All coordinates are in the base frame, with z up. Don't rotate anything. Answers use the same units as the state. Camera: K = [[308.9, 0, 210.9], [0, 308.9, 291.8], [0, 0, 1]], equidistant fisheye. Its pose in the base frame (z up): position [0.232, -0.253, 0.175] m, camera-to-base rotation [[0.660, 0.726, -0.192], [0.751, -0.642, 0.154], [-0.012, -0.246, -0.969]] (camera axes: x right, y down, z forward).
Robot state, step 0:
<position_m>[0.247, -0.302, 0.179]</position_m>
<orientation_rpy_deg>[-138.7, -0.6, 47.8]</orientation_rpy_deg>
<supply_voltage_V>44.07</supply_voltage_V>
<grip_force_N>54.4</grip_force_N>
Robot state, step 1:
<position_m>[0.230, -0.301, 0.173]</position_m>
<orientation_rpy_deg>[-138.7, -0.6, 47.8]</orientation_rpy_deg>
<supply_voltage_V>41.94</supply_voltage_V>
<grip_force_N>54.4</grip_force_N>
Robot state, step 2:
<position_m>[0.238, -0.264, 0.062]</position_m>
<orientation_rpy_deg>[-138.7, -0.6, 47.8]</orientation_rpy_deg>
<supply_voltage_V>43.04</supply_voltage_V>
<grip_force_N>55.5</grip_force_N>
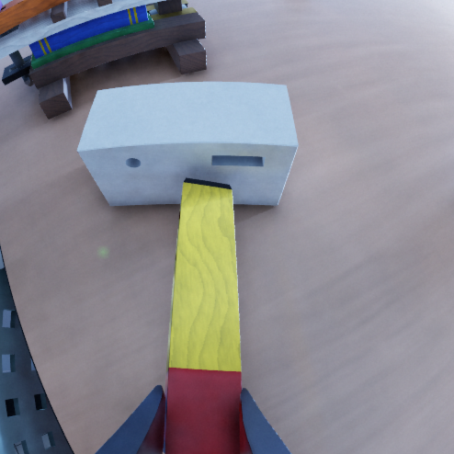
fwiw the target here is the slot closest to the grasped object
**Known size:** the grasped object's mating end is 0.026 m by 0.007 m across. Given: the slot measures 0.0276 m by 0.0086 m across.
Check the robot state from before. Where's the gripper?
[0.238, -0.264, 0.062]

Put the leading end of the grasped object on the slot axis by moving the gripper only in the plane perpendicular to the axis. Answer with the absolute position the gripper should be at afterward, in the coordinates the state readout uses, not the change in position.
[0.249, -0.252, 0.071]
